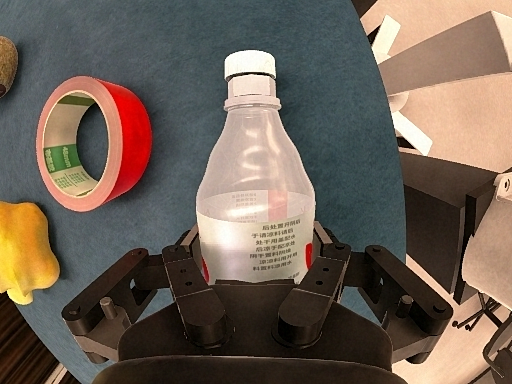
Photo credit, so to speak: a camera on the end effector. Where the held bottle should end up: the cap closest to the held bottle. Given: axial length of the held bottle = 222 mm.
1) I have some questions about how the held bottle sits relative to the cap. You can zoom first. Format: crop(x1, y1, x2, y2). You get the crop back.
crop(130, 30, 320, 220)
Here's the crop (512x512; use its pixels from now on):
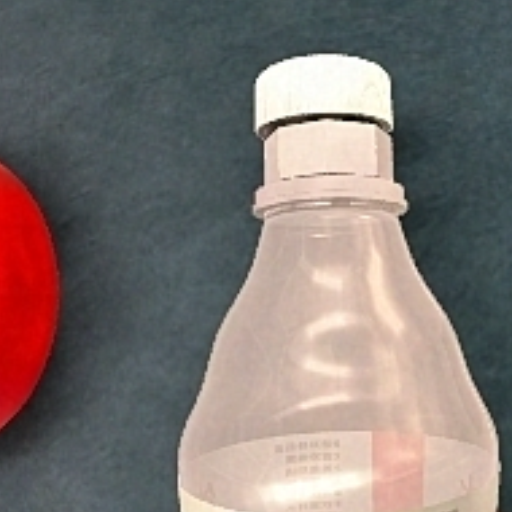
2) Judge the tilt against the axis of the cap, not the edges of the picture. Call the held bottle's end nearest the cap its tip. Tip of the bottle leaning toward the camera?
No
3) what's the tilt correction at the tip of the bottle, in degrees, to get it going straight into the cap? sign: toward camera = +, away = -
+2.4°
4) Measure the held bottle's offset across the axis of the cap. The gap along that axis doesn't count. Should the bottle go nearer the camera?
No
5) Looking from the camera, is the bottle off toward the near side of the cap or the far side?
Near side
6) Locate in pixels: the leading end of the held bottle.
(327, 138)
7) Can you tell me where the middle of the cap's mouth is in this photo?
(324, 130)
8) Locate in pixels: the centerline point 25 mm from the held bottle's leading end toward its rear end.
(331, 253)
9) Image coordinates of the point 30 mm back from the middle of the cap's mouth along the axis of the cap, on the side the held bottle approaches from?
(328, 255)
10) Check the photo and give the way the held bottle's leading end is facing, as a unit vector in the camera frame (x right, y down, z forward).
[-0.03, -0.98, -0.21]
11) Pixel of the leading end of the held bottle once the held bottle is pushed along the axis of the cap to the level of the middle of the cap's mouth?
(326, 113)
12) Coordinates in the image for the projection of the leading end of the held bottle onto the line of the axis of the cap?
(324, 152)
